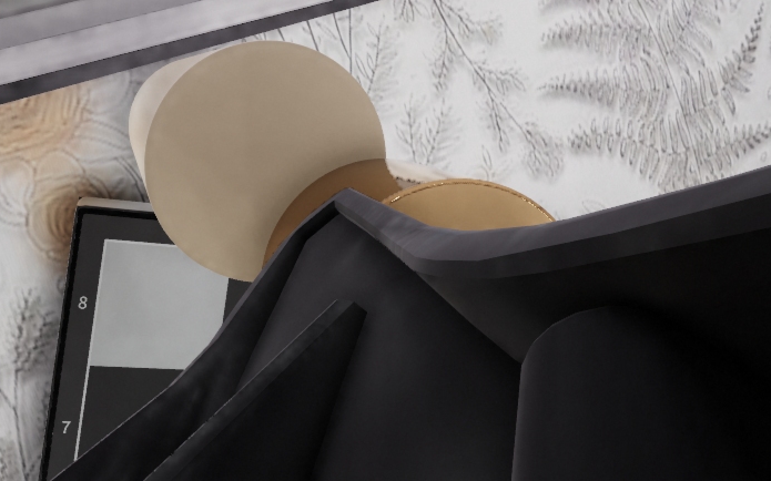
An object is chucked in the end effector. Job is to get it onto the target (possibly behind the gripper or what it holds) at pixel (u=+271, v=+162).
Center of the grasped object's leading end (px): [380, 277]
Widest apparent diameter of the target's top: 246 px
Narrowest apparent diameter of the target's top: 237 px
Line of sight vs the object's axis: 21 deg
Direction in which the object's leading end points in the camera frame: [-0.29, -0.04, 0.96]
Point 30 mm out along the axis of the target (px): [310, 182]
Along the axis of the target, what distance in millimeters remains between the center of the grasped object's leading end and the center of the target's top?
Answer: Can't tell exactly from nearly end-on: probably 0 to 14 mm. A side view would help.
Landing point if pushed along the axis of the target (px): [371, 271]
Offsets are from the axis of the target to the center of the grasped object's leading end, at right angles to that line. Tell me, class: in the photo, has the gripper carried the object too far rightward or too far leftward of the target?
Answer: It has carried it too far rightward.
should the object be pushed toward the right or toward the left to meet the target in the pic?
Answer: toward the left
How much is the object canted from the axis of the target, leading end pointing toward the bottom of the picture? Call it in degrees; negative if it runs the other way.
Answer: +1
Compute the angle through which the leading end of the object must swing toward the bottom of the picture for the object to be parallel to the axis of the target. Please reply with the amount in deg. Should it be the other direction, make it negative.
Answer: -1
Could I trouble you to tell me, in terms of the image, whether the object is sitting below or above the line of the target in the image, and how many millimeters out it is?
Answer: Below, 20.6 mm
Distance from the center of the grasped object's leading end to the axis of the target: 27.6 mm
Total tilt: 1 deg
